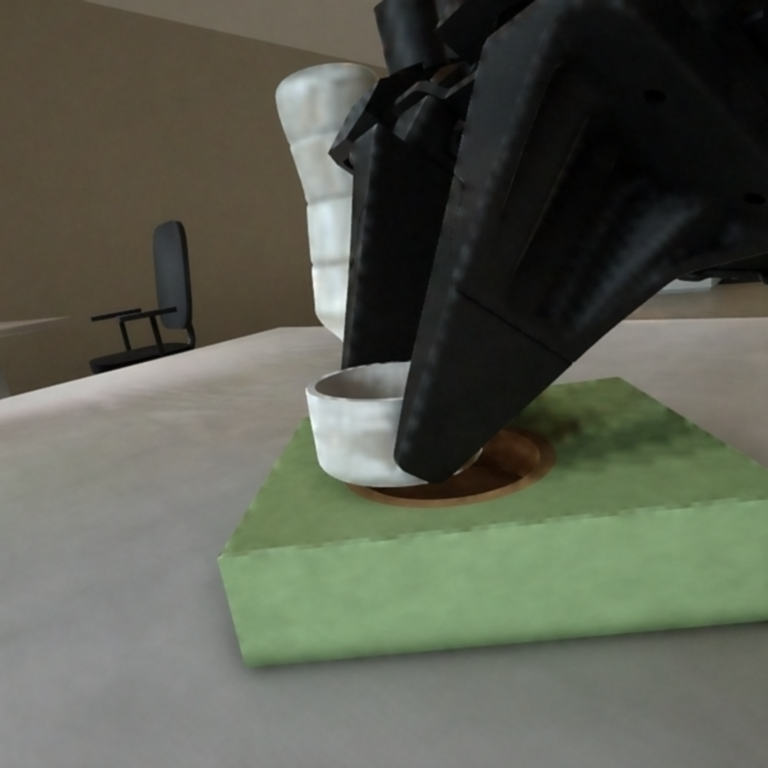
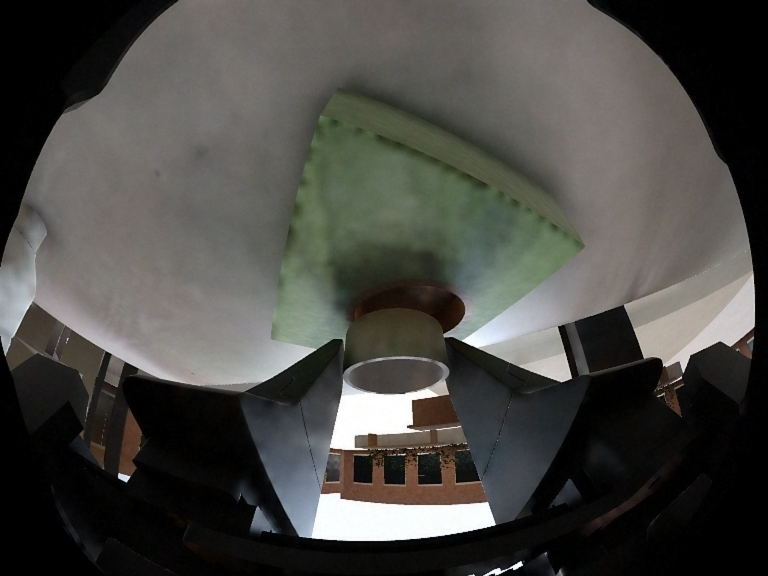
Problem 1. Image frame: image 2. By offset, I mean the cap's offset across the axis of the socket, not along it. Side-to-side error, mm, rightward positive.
-6.3 mm
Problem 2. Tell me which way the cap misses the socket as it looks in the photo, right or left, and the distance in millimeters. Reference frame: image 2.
Left, 6.3 millimeters
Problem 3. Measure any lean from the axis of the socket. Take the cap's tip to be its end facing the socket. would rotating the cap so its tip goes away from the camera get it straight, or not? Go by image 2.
no
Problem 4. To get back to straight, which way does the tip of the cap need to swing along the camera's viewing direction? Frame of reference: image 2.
Toward the camera
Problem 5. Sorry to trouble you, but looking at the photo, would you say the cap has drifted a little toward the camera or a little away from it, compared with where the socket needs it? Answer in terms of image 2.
away
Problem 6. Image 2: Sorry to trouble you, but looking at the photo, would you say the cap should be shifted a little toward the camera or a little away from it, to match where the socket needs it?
toward
